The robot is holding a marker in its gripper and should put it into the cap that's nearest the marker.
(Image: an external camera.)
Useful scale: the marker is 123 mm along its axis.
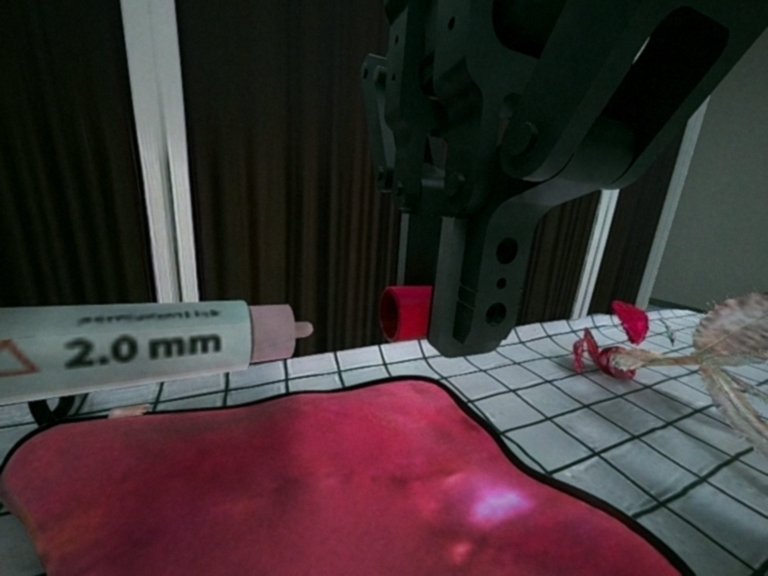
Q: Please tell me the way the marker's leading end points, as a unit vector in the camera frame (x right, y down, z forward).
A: [0.84, -0.01, 0.54]

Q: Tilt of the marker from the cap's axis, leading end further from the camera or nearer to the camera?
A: further

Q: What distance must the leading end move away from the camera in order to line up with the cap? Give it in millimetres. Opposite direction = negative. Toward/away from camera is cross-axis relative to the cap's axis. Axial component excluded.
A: 5.4

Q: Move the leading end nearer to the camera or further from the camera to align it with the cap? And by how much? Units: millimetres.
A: further, 5.4 mm

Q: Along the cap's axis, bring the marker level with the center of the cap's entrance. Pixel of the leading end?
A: (396, 321)

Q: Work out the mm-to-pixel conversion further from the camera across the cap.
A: 1.3

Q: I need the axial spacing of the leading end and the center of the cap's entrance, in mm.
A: 23.0 mm

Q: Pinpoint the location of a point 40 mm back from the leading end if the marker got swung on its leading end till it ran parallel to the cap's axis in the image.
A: (109, 346)

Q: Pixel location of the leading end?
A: (312, 328)

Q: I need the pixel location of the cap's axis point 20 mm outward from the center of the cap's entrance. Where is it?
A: (320, 319)

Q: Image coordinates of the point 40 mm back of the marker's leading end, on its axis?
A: (93, 347)
